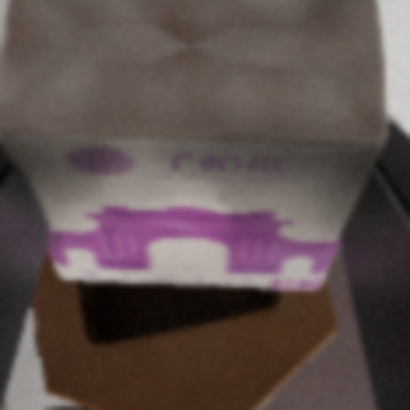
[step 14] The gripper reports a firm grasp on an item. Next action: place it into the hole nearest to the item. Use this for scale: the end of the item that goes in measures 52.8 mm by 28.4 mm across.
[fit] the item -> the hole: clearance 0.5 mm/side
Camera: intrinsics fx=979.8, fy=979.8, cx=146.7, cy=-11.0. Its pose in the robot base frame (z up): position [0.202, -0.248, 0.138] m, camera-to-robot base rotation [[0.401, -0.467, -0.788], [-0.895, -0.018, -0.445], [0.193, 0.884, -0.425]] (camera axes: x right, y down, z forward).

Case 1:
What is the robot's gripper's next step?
Tilt the item's rear end 2 degrees to the left and 6 degrees toward the bottom of the picture, pivoting on its leading end. Roll it 14 degrees anticlockwise, as seen from its rear end. Move the item 7.5 mm to the left and 1.3 mm toward the top of the picture. Then push it straight in.

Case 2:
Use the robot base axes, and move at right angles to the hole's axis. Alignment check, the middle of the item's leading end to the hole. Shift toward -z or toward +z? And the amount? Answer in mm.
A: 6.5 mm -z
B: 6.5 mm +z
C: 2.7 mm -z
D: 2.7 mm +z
C

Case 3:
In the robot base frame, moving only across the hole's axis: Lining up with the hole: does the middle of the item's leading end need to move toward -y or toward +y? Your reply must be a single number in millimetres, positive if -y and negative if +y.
-6.2

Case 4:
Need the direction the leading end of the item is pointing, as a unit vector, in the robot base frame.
[-0.90, -0.43, 0.10]

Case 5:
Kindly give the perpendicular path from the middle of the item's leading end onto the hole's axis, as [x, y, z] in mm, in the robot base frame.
[-3.4, 6.2, -2.7]

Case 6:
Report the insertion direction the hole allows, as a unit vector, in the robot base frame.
[-0.88, -0.48, 0.00]

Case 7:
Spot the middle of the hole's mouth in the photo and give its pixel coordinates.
(174, 273)

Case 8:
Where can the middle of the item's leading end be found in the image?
(190, 220)

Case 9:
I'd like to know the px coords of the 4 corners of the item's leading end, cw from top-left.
(68, 152), (317, 160), (323, 293), (55, 283)

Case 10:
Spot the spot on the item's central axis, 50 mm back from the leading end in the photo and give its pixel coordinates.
(190, 121)

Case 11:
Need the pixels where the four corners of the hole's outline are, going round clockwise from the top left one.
(70, 240), (257, 200), (283, 307), (87, 349)

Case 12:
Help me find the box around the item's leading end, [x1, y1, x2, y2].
[55, 152, 323, 293]

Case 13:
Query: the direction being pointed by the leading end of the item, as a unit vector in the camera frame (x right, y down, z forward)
[0.04, 0.51, 0.86]

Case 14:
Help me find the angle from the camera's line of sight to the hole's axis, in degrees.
9 degrees

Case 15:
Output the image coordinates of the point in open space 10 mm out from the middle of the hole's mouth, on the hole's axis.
(172, 267)

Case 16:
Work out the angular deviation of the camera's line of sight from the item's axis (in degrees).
18 degrees

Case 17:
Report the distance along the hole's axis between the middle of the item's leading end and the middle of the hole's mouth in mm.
Hard to tell when looking along the axis: about 64 to 93 mm. A look from the side would help.

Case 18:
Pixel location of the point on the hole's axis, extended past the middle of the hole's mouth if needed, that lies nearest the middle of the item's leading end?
(153, 214)

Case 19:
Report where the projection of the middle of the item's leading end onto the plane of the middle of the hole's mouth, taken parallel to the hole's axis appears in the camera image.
(202, 277)

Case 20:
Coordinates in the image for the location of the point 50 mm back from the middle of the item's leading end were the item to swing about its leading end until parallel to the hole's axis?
(176, 154)
